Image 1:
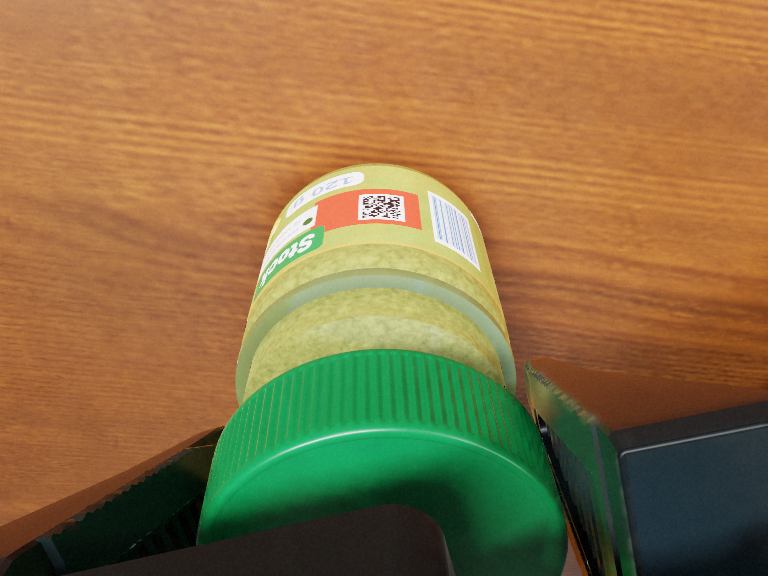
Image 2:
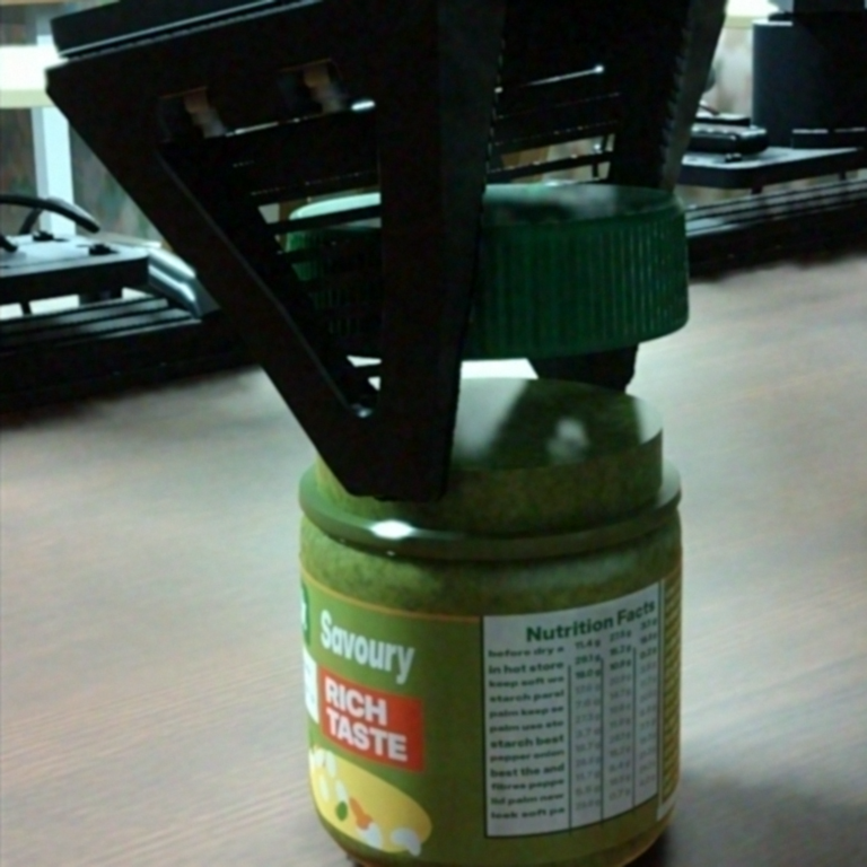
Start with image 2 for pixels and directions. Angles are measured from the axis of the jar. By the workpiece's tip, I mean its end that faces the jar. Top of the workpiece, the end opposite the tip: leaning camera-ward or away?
Away
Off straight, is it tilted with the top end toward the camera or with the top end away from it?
Top away
